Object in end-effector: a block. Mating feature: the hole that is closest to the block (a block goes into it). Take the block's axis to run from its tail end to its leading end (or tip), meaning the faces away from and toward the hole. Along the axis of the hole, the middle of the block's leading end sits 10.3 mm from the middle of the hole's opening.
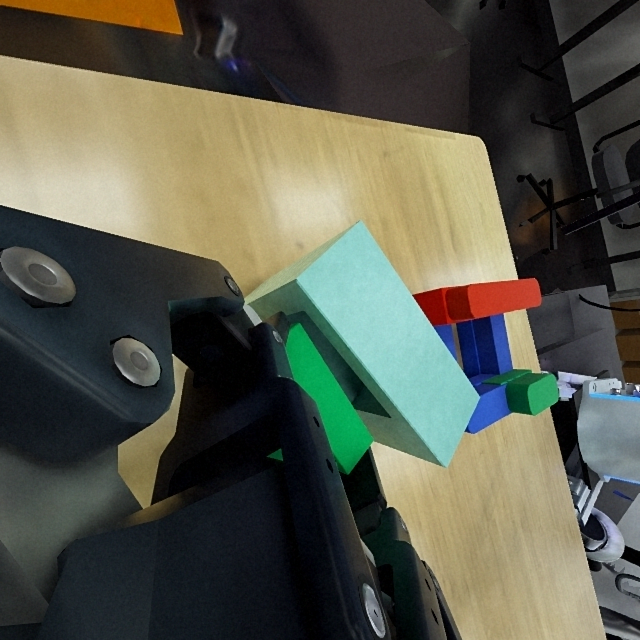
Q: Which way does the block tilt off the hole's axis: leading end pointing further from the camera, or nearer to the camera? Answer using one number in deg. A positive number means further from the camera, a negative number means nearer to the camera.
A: 6

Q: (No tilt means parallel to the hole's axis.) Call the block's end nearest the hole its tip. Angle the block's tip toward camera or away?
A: toward

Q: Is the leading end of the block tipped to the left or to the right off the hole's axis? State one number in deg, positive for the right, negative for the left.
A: 6

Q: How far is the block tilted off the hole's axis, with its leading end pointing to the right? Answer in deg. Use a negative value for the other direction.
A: 6

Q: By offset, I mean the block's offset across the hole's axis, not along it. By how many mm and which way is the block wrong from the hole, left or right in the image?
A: 1 mm right
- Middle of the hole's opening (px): (329, 367)
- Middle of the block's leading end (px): (318, 383)
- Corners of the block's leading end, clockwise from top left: (268, 330), (299, 321), (375, 441), (333, 429)
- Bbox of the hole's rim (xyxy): [272, 310, 392, 418]
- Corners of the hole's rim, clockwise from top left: (272, 319), (304, 310), (392, 418), (348, 407)
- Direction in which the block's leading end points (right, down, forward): [0.66, -0.53, 0.53]
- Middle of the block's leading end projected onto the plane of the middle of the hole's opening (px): (332, 367)
